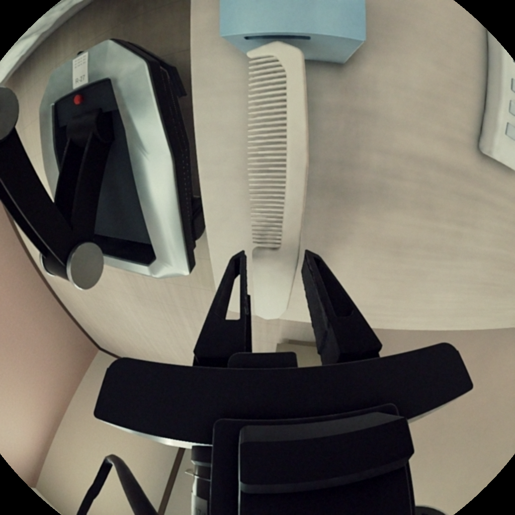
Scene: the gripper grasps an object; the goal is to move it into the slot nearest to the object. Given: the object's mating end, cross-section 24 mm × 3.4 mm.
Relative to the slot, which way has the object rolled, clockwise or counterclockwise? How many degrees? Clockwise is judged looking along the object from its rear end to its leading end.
8° counterclockwise
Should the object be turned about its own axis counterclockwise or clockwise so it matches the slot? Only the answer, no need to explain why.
clockwise
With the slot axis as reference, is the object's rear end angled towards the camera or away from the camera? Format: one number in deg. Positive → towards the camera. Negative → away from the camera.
0
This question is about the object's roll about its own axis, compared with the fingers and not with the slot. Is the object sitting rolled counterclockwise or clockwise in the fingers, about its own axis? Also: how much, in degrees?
20° counterclockwise
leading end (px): (276, 41)
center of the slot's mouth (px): (277, 36)
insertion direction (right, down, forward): [0.00, -0.78, -0.63]
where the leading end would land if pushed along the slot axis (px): (276, 36)
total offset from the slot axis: 0.5 mm
